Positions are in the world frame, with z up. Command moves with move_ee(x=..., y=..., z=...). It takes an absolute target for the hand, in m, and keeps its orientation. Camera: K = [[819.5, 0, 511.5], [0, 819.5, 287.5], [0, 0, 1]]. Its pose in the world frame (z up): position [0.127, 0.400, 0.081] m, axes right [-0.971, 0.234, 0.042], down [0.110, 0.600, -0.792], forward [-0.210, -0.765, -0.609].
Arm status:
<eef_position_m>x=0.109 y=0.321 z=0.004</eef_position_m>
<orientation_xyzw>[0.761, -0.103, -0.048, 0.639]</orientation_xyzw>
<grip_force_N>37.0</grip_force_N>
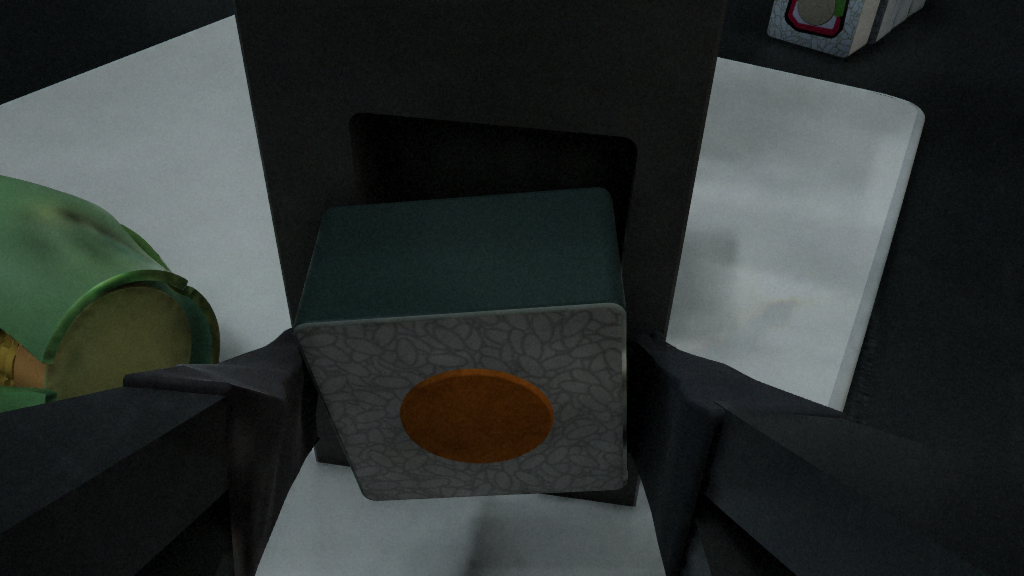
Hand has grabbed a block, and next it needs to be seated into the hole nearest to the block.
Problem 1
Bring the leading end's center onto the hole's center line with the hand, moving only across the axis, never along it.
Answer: move_ee(x=0.109, y=0.321, z=0.008)
